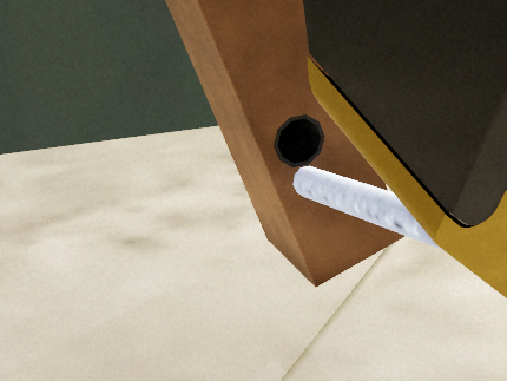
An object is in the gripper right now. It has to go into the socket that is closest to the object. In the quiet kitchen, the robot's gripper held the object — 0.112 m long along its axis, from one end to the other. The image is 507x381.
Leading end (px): [306, 181]
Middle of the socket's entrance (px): [299, 141]
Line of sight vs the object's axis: 23°
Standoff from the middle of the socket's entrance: 3.1 mm
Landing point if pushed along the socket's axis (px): [300, 176]
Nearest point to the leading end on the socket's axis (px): [305, 145]
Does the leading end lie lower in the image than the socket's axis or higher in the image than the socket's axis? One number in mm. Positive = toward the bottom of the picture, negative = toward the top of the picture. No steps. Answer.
7.6
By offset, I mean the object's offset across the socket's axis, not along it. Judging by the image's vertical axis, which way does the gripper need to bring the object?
Up
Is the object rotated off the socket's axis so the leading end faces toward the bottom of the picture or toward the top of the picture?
Down
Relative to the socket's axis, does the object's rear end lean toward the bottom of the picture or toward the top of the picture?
Up
